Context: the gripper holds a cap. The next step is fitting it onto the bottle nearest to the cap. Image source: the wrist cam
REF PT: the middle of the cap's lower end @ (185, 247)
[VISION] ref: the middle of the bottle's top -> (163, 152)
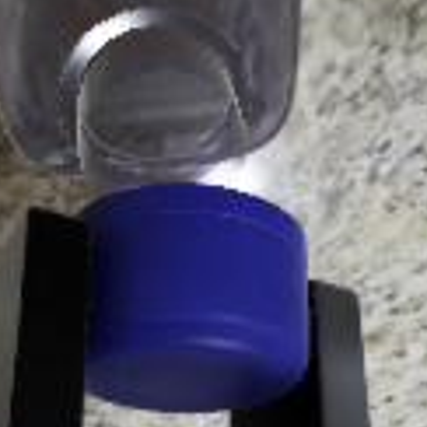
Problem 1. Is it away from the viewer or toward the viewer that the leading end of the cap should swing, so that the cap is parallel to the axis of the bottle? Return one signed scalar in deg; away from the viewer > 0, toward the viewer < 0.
23
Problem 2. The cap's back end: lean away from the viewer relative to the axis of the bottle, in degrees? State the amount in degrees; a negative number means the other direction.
23
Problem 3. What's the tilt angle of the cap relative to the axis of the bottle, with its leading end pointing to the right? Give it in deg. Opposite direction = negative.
10
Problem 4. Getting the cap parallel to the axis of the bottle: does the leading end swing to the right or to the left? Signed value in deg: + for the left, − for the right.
10
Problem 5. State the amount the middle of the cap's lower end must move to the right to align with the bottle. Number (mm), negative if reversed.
-1
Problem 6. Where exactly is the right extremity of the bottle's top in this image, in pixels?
(248, 137)
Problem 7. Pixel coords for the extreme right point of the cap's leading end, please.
(307, 245)
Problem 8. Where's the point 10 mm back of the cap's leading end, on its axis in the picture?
(183, 319)
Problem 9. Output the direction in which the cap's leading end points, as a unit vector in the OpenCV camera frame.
[0.02, -0.92, 0.39]
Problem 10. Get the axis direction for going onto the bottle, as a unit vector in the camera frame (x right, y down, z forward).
[-0.12, -0.68, 0.72]
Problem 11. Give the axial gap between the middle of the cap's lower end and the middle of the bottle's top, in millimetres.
24
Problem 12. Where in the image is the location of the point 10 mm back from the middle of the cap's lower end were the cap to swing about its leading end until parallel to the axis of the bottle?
(194, 299)
